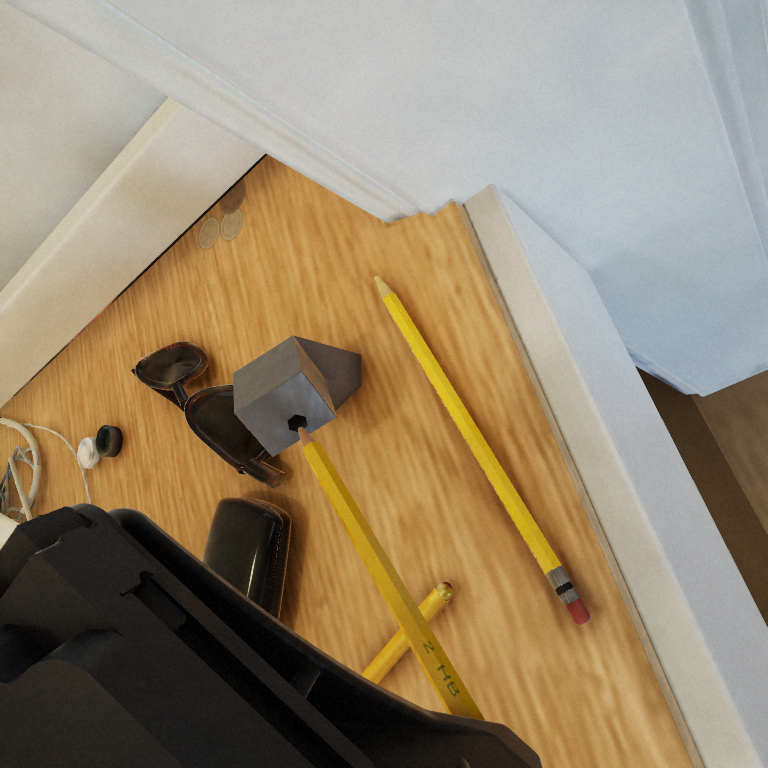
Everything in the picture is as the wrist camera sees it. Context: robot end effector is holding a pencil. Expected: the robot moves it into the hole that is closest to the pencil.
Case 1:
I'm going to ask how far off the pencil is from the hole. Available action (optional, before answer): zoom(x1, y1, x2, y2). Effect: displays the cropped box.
zoom(250, 370, 350, 470)
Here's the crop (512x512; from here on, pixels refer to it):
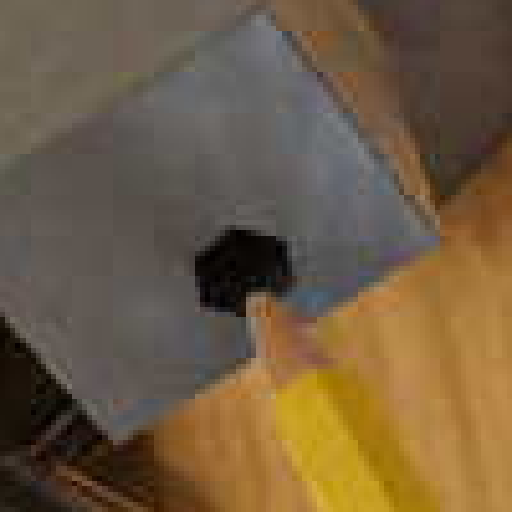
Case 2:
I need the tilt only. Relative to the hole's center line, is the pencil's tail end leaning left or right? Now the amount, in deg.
right, 12 degrees
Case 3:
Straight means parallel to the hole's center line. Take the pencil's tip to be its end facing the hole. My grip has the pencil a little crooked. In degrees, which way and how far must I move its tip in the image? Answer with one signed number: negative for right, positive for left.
-12°
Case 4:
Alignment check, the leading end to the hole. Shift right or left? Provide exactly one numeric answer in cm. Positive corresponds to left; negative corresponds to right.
0.03
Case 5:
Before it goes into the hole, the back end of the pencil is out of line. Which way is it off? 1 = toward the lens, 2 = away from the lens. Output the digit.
2
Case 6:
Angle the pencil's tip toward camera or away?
away
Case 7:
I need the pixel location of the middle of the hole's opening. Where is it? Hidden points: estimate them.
(243, 273)
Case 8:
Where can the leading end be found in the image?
(250, 287)
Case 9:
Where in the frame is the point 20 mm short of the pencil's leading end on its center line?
(343, 450)
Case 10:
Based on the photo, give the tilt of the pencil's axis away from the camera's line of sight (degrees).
43 degrees
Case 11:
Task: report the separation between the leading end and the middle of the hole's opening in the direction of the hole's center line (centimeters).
0.22 cm
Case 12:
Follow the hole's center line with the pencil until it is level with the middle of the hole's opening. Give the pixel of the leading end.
(247, 272)
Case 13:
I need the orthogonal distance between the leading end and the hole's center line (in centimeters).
0.03 cm
